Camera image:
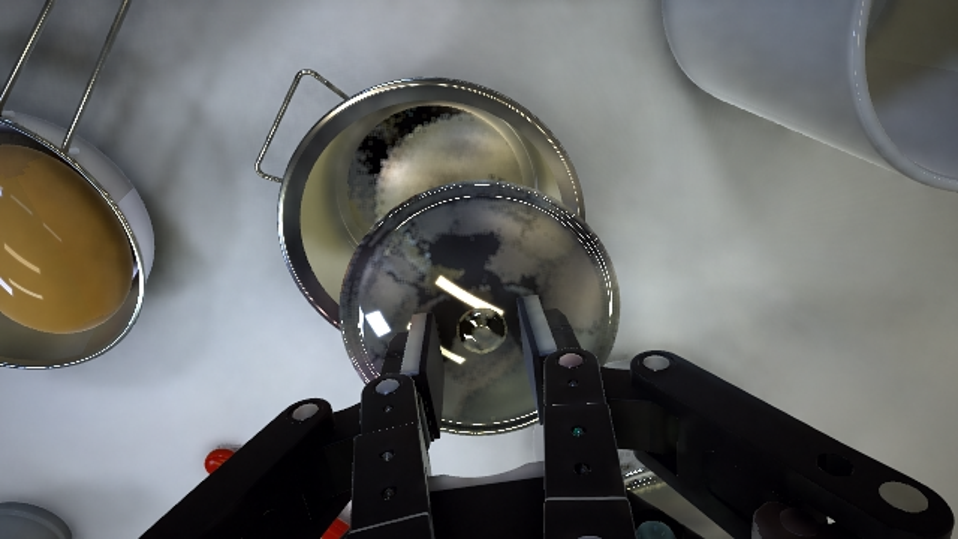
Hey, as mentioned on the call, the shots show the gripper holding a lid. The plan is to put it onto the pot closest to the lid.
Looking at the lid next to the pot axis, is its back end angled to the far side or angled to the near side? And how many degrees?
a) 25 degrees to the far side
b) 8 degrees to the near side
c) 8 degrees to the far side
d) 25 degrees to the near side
b

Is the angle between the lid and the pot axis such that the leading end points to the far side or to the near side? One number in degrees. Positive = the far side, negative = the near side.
8

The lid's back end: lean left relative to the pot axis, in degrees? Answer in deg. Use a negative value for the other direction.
1

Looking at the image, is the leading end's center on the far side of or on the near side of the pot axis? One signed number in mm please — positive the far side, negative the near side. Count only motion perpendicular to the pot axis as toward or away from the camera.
25

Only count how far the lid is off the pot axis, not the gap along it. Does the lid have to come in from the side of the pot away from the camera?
Yes

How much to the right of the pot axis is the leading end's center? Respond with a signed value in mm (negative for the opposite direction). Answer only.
14

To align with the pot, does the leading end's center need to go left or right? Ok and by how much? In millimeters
14 mm left

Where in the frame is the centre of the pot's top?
(434, 236)

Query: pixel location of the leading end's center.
(480, 317)

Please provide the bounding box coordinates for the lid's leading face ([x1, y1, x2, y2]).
[340, 179, 617, 433]

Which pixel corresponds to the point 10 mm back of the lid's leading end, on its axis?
(482, 331)

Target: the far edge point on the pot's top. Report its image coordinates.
(442, 359)

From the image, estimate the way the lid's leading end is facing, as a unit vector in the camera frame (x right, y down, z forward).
[-0.04, -0.35, 0.94]

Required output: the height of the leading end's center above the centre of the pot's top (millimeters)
11

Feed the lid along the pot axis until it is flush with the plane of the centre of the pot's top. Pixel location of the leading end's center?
(478, 300)

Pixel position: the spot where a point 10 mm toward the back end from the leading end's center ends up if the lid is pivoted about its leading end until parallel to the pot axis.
(482, 335)

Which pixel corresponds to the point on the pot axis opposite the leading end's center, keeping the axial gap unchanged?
(433, 251)

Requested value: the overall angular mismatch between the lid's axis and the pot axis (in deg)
8
